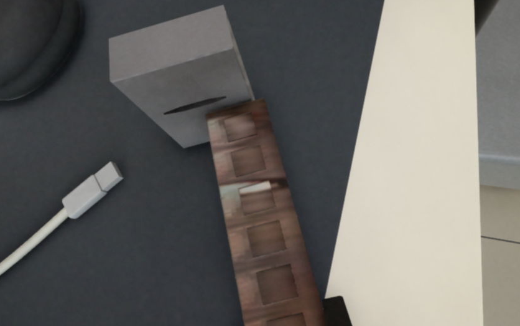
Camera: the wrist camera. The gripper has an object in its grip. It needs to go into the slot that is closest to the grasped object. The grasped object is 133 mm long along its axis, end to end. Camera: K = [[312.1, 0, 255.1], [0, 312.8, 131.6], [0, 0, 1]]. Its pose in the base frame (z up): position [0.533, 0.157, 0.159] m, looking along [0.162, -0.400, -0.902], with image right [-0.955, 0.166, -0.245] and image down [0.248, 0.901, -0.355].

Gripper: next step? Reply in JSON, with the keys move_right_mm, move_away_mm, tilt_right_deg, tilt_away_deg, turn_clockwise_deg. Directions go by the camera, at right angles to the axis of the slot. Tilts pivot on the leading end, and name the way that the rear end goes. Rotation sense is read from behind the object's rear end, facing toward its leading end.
{"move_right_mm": -17.3, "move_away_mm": -3.9, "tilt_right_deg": -1, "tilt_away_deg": -1, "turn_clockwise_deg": 0}

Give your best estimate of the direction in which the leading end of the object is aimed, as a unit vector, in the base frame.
[0.06, -1.00, 0.02]

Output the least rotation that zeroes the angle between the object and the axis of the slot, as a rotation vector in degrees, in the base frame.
[1, 0, -1]

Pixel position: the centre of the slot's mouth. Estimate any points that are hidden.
(194, 105)

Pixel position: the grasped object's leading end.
(234, 106)

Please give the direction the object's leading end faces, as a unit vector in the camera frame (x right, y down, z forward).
[-0.23, -0.89, 0.39]

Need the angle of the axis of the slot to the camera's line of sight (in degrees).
59°

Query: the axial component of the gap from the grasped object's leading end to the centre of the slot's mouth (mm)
1.7 mm

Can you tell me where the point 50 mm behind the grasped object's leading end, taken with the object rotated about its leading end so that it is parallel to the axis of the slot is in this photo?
(258, 216)

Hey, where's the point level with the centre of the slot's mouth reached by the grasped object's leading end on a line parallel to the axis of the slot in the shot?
(233, 103)

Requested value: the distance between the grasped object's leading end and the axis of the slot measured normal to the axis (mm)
17.7 mm
